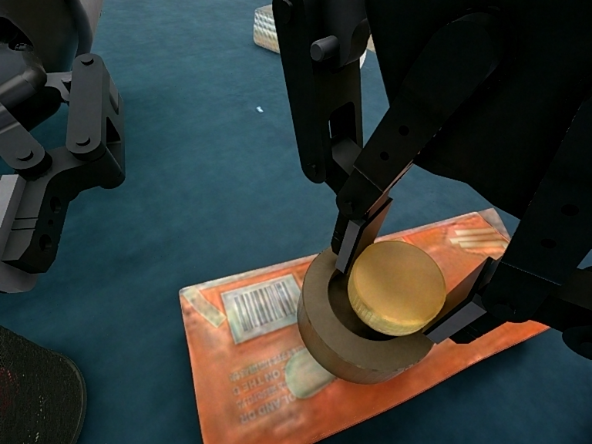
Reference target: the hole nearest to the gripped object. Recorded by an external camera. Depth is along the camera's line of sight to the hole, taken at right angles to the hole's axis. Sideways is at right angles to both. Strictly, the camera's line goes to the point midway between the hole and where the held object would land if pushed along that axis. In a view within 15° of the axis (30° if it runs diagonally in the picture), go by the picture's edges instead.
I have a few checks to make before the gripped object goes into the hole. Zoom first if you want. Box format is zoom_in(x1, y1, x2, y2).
zoom_in(280, 200, 510, 430)
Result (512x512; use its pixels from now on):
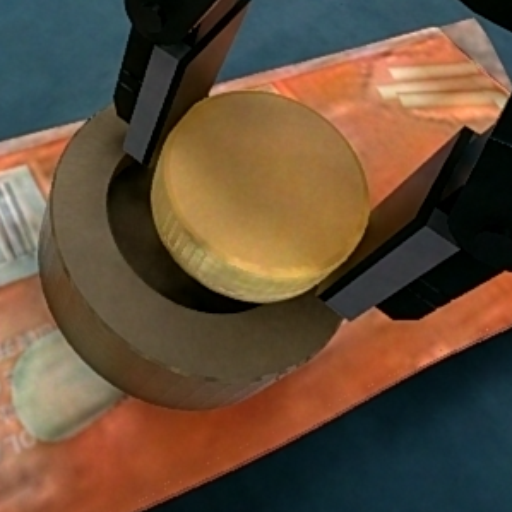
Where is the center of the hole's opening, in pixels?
[201, 214]
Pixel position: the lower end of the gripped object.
[244, 206]
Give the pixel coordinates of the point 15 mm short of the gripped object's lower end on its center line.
[262, 178]
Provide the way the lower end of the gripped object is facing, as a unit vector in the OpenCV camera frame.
[0.03, 0.56, 0.83]
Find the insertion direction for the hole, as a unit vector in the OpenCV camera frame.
[-0.10, 0.63, 0.77]
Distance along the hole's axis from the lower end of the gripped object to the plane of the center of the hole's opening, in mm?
3 mm
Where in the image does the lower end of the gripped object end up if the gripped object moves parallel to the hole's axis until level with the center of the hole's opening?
[239, 212]
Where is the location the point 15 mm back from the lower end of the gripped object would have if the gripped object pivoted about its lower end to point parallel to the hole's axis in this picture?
[270, 172]
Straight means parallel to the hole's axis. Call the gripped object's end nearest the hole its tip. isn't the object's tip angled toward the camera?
no
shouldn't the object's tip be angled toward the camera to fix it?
yes
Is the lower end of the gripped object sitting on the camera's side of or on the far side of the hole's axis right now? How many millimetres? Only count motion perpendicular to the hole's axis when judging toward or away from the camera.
Far side, 6 mm
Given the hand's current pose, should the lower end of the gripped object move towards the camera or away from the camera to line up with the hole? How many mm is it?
Towards, 6 mm
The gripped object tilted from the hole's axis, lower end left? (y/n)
No
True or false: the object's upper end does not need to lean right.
false
